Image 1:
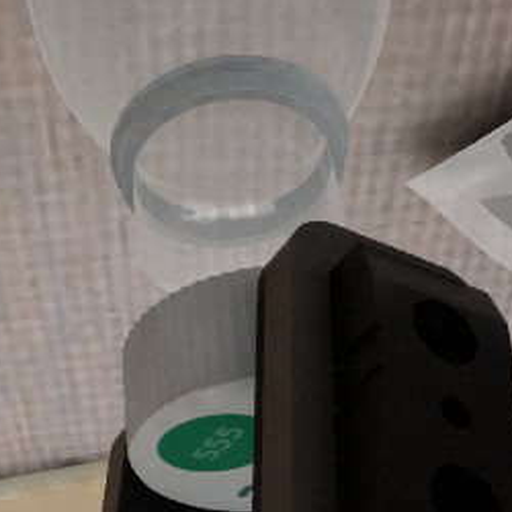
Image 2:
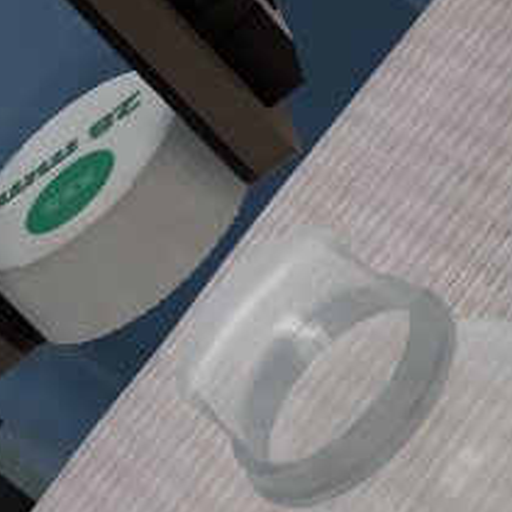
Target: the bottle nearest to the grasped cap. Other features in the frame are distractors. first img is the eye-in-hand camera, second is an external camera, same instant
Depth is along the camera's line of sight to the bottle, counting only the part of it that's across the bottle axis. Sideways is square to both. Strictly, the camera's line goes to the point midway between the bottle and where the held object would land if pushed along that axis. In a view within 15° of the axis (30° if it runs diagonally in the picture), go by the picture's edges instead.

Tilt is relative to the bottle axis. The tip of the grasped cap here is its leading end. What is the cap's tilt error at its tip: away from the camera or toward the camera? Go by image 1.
The tip is off by 4° toward the camera.
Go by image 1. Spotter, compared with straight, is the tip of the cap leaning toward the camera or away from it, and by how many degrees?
Toward the camera, 4°
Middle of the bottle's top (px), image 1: (241,241)
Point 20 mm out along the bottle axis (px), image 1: (263,379)
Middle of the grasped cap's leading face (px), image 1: (261,344)
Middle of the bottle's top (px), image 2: (258,315)
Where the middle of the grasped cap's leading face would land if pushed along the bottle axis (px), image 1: (242,227)
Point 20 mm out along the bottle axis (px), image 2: (140,208)
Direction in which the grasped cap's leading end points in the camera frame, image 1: [-0.08, -0.74, 0.67]
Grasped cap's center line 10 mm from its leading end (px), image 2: (86,180)
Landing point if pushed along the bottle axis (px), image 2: (245,332)
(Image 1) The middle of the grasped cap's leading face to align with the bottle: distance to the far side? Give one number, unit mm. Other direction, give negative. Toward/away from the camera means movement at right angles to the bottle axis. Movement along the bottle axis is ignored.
2.4
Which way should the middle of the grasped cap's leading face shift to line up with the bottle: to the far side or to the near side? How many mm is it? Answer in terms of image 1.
2.4 mm to the far side
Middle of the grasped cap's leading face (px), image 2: (144,241)
